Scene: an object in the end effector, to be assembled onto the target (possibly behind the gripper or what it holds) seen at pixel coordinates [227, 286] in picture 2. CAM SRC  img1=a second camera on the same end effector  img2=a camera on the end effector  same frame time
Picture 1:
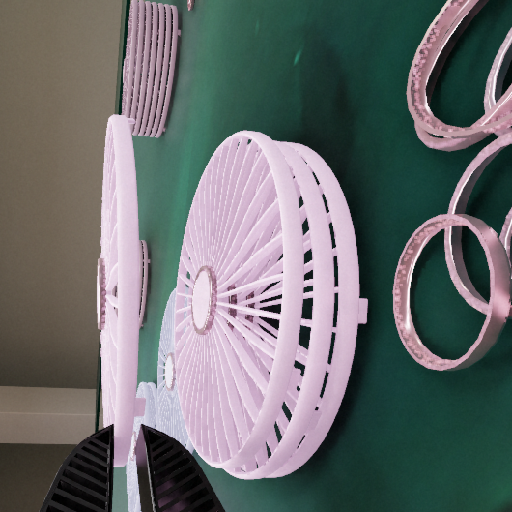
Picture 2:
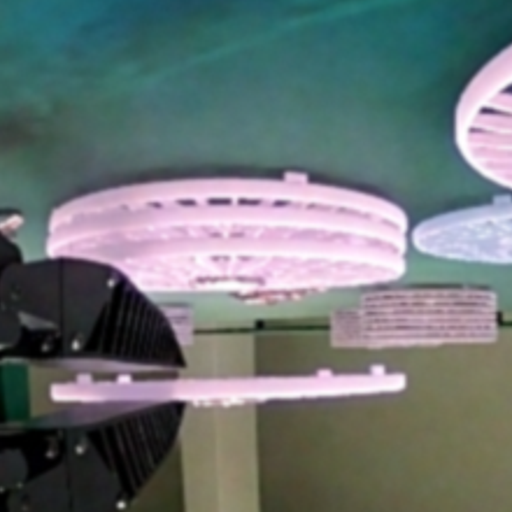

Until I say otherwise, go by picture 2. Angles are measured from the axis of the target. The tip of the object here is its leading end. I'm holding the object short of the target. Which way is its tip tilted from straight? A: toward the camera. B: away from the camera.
B
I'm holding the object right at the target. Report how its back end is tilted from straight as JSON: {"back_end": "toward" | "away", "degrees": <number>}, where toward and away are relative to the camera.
{"back_end": "toward", "degrees": 3.4}
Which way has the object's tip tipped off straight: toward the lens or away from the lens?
Away from the lens, by 3.4°.
